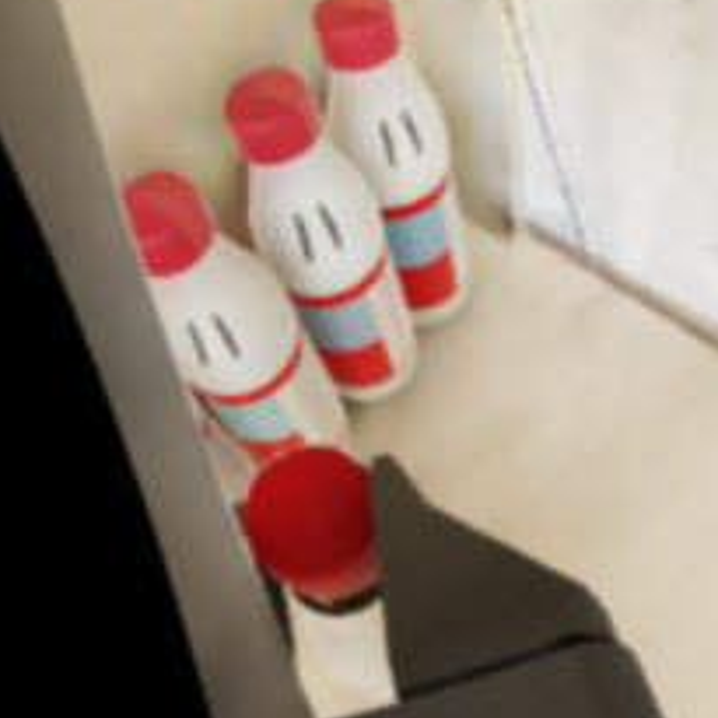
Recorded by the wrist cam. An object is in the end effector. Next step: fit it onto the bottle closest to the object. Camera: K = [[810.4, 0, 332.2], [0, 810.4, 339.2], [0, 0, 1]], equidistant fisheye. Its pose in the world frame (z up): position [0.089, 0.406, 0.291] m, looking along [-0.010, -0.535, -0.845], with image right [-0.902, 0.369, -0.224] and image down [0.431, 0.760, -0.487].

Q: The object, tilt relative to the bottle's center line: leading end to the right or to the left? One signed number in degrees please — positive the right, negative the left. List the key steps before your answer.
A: Leading end at (330, 531)
10 mm back along its center line: (314, 516)
If it were straight, that would be at (317, 515)
The difference has a component of 3.2 px to the left
At about 5.74 px/mm, that's 3.2 / 5.74 = 0.6 mm
Its rear end leans asin(0.6 / 10) = 3° that way, so its leading end points to the right
Final answer: 3

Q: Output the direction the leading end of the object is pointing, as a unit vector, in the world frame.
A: [-0.05, 0.01, -1.00]

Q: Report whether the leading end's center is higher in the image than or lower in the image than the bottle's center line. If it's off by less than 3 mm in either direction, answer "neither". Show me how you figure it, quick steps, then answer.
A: Leading end at (330, 531), bottle at (339, 559)
Gap along the axis ≈ 2.8 mm
Pushed straight on, it lands at (334, 535)
Its miss has a component of 24.1 px toward the top of the picture
Scale that way ≈ 5.23 px/mm
Offset = 24.1 / 5.23 = 4.6 mm
Final answer: Higher

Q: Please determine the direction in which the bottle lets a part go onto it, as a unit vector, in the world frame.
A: [0.00, 0.00, -1.00]

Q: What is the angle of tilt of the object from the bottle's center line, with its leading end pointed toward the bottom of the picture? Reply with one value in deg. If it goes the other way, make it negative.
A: 0
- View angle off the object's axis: 23 deg
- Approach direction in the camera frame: [0.22, 0.49, 0.84]
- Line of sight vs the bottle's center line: 19 deg
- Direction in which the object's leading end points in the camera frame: [0.28, 0.47, 0.84]
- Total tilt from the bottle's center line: 3 deg
